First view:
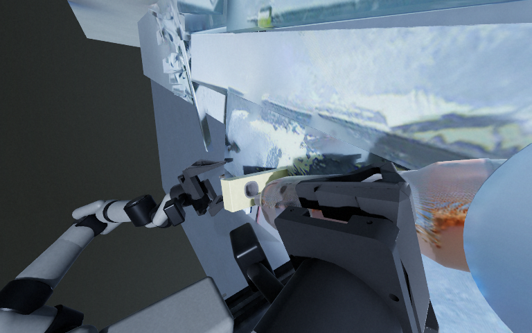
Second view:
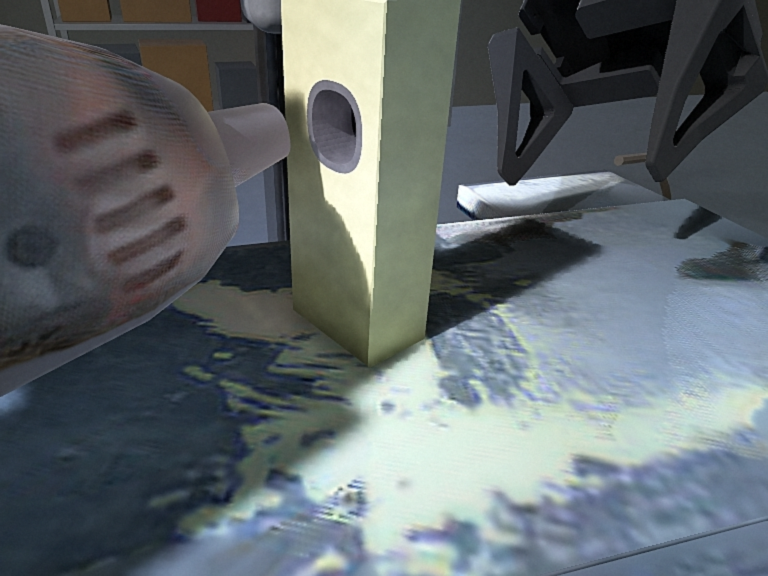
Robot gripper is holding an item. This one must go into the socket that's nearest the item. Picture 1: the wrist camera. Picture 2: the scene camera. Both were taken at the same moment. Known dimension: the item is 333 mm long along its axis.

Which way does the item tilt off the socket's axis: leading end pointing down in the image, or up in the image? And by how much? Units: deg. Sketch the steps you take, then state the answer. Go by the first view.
Leading end at [258, 200]
50 mm back along its center line: [283, 201]
If it were straight, that would be at [280, 205]
The difference has a component of 4.8 px up in the image
At about 0.79 px/mm, that's 4.8 / 0.79 = 6.1 mm
Its tail end leans asin(6.1 / 50) = 7° that way, so its leading end points down in the image
Final answer: 7 degrees down
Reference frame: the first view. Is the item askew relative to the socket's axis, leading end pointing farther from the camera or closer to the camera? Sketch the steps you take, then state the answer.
If it were straight, the item would be seen about 36° from end-on
It's seen about 41° from end-on
Its tail end leans 41 - 36 = 5° farther from the camera, so its leading end points closer to the camera
Final answer: Closer
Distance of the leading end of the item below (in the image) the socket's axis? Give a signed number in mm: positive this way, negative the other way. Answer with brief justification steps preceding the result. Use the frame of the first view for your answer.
Leading end at [258, 200], socket at [251, 189]
Gap along the axis ≈ 11.0 mm
Pushed straight in, it lands at [254, 199]
Its miss has a component of 8.6 px down in the image
Scale that way ≈ 0.67 px/mm
Offset = 8.6 / 0.67 = 12.8 mm
Final answer: +12.8
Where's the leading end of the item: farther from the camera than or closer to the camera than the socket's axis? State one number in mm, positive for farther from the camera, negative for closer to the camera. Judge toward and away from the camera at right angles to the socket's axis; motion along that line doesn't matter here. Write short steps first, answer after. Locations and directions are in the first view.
The first view: leading end at [258, 200], socket at [251, 189]
The second view: leading end at [272, 130], socket at [333, 127]
Let g be the gap along the axis, d the offset away from the first view's camera, and s the offset downward in the first view
s ≈ 12.8 mm
In the first view it looks 12.9 mm out along the axis: 0.55 g + 0.83 d - 0.03 s = 12.9
In the second view it looks 18.0 mm out along the axis: 0.81 g + 0.41 d + 0.43 s = 18.0
Solving: g = 11.0 mm, d = 8.7 mm
Final answer: +8.7
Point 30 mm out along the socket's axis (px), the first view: [263, 191]
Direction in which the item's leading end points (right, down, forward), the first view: [-0.68, 0.09, 0.73]
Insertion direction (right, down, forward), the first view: [-0.60, -0.01, 0.80]
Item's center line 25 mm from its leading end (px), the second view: [200, 156]
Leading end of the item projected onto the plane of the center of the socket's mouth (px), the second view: [303, 125]
